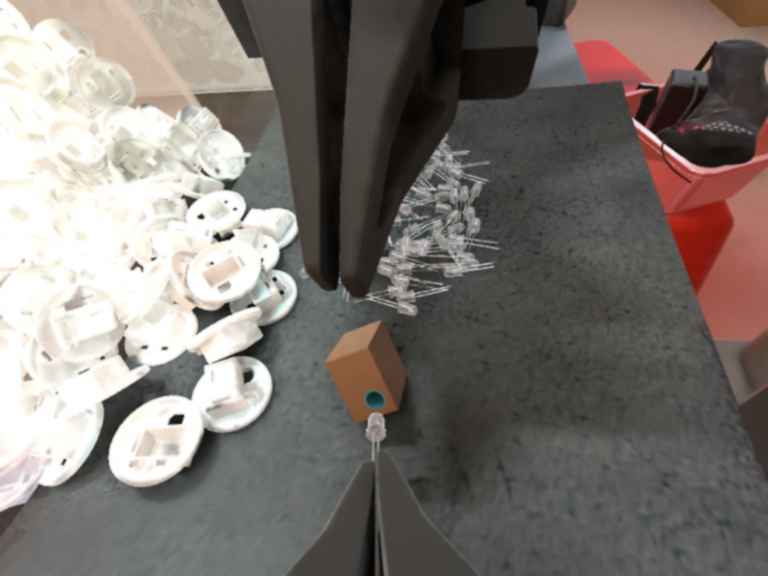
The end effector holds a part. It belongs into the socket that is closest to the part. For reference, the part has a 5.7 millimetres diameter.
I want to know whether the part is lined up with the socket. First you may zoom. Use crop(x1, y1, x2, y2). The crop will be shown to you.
crop(300, 370, 440, 510)
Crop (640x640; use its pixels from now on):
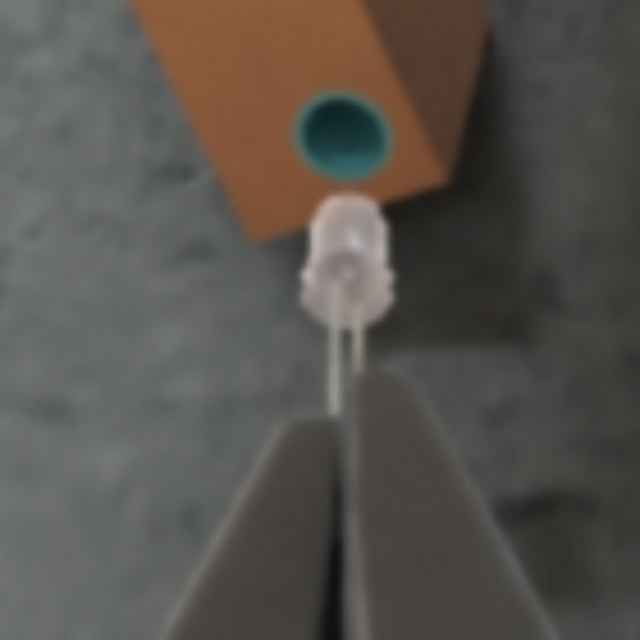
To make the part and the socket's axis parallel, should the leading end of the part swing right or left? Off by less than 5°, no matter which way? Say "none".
Right
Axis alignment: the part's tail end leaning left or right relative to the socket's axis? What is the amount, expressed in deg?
Right, 9.1°
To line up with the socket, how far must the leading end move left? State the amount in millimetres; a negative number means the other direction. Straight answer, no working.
2.2
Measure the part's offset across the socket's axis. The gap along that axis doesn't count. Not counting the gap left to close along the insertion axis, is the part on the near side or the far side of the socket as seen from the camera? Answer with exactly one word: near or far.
near
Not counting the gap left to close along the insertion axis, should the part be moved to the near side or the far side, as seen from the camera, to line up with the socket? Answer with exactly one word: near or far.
far
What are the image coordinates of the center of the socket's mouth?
(343, 137)
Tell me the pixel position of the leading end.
(349, 212)
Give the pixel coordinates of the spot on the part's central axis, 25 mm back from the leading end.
(339, 479)
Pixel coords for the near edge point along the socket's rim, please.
(355, 101)
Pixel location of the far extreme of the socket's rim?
(331, 172)
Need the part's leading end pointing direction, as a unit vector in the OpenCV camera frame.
[0.01, -0.28, 0.96]
